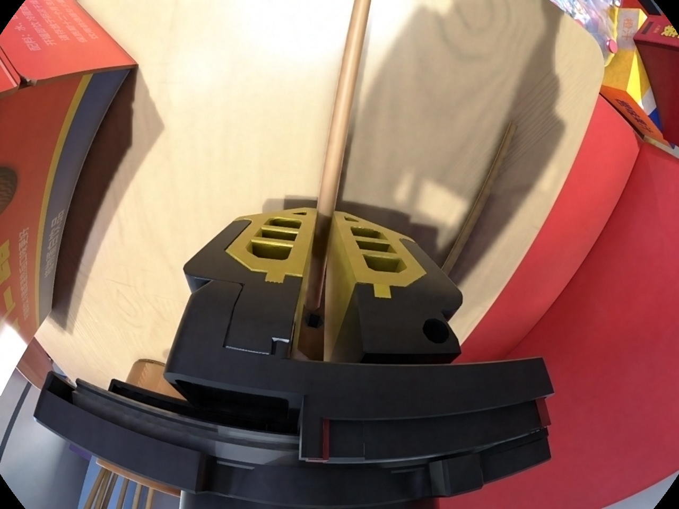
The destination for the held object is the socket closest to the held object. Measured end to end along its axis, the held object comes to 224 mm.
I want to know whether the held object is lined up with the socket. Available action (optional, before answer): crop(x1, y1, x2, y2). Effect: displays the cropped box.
crop(270, 260, 370, 360)
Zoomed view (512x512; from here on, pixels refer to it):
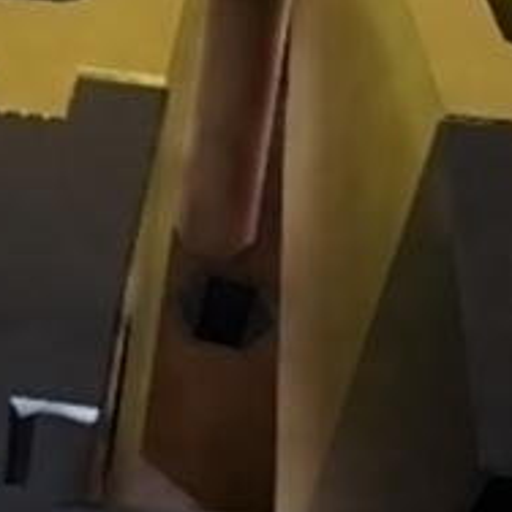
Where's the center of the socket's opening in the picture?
(226, 312)
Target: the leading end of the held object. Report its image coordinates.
(213, 232)
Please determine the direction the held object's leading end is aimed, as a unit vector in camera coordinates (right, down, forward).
[-0.16, 0.84, 0.51]
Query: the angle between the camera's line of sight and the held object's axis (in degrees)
48.0
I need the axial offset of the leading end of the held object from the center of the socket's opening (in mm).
4.9
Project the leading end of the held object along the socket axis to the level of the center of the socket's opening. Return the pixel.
(205, 265)
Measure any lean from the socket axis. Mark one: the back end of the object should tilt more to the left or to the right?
right
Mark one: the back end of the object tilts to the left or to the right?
left
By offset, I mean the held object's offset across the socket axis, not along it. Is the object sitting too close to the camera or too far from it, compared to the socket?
Too far
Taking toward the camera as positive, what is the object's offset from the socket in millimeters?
-5.2 mm
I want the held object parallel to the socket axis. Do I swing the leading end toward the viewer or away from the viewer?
Away
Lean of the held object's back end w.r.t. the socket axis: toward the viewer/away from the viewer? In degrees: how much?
4.3° away
